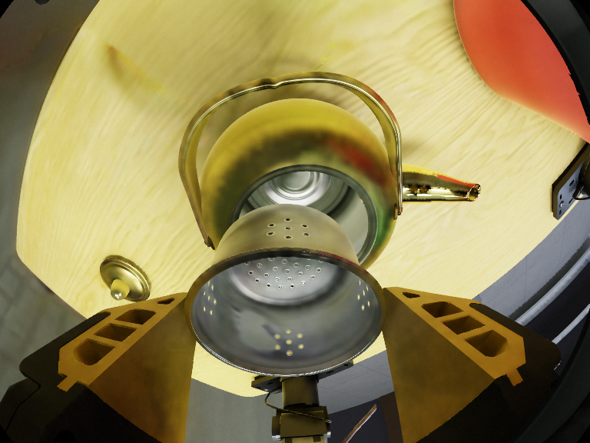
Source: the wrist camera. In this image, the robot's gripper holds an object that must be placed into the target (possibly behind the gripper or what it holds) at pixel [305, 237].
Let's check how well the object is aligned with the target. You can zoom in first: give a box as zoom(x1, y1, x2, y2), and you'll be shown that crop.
zoom(100, 83, 460, 443)
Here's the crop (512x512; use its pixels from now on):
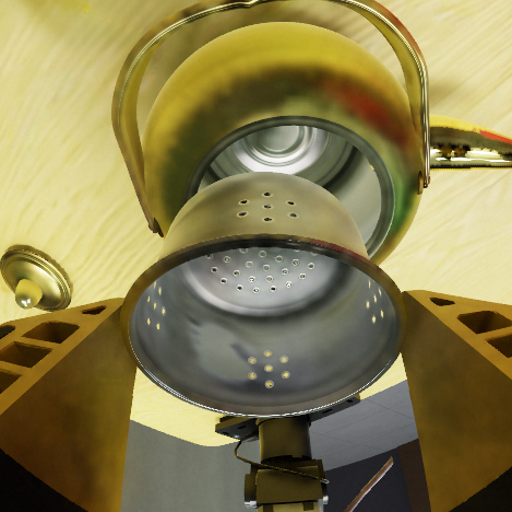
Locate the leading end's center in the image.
[263, 253]
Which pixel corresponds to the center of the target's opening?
[292, 219]
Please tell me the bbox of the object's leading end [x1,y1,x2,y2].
[176, 173, 350, 312]
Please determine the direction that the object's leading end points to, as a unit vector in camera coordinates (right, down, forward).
[-0.05, -0.48, 0.88]
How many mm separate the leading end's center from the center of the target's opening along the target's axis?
13.6 mm
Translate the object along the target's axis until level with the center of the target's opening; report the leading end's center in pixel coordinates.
[262, 229]
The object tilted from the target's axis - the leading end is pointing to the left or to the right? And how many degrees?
0°
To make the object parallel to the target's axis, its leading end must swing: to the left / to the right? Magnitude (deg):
0°
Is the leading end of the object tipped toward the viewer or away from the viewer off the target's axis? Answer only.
away
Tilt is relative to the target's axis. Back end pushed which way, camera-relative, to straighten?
Away from the camera.
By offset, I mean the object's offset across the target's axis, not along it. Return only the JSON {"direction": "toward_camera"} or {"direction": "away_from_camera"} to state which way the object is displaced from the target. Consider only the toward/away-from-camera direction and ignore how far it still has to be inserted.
{"direction": "away_from_camera"}
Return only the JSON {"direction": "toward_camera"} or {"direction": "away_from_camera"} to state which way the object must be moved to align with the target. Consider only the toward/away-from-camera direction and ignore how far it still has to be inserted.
{"direction": "toward_camera"}
